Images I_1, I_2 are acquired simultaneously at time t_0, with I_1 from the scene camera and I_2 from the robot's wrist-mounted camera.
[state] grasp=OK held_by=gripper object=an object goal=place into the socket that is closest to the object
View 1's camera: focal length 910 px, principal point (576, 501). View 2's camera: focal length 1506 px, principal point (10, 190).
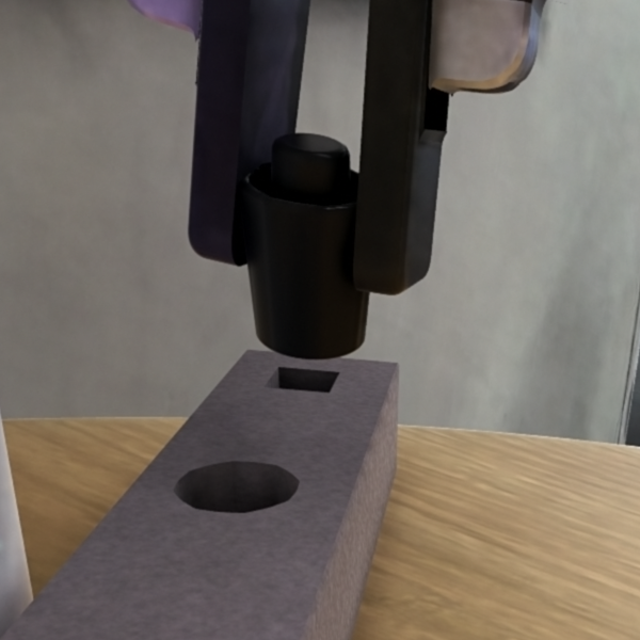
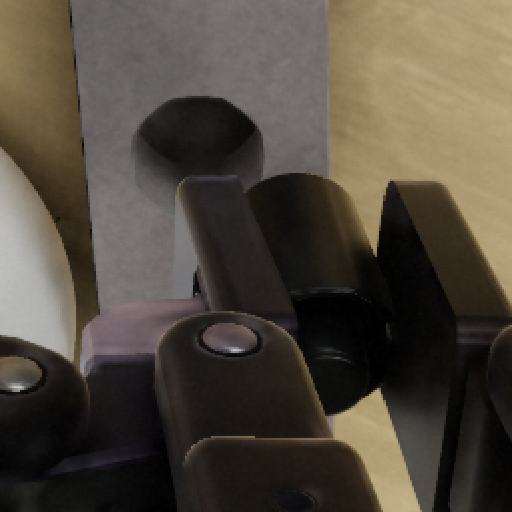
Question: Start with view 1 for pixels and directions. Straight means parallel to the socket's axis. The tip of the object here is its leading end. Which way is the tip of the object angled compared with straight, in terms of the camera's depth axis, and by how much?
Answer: Away from the camera, 10°
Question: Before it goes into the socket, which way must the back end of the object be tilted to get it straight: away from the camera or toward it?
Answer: The back end must be tilted 10° away from the camera.
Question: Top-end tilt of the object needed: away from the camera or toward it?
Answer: The top end needs tilting 10° away from the camera.
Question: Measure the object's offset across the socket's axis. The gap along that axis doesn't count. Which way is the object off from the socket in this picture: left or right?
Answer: right
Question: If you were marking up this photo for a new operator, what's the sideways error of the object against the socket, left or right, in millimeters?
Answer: Right, 11.4 mm
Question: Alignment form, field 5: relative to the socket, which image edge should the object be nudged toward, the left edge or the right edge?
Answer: Left edge
